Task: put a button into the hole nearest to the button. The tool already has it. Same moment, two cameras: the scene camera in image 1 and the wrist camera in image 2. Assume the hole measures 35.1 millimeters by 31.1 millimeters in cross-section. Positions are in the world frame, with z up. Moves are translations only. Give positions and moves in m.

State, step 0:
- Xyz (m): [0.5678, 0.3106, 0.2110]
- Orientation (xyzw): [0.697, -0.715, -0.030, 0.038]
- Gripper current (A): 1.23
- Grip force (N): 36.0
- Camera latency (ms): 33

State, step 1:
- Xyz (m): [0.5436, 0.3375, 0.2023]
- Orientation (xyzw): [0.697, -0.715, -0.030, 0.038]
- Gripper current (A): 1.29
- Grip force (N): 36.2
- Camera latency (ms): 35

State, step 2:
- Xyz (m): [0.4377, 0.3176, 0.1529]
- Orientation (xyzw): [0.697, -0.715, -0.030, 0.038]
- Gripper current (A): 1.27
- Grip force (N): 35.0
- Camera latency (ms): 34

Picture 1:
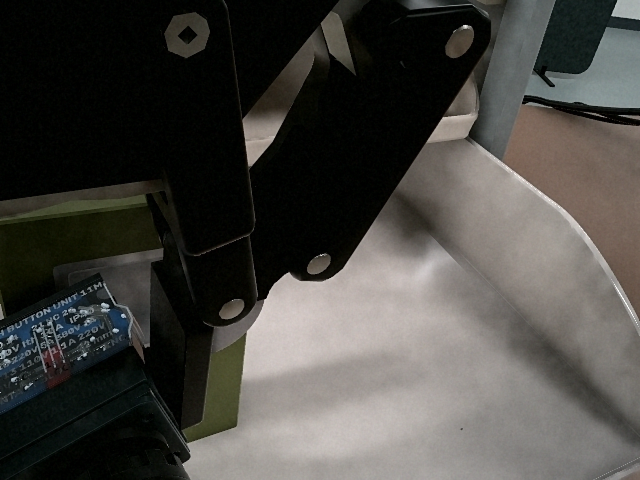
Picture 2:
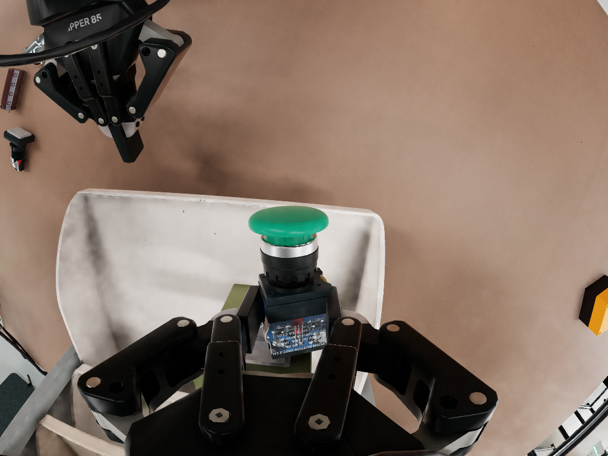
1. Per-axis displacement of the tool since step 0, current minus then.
[-0.1301, 0.0070, -0.0581]
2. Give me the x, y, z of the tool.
[0.4377, 0.3176, 0.1529]
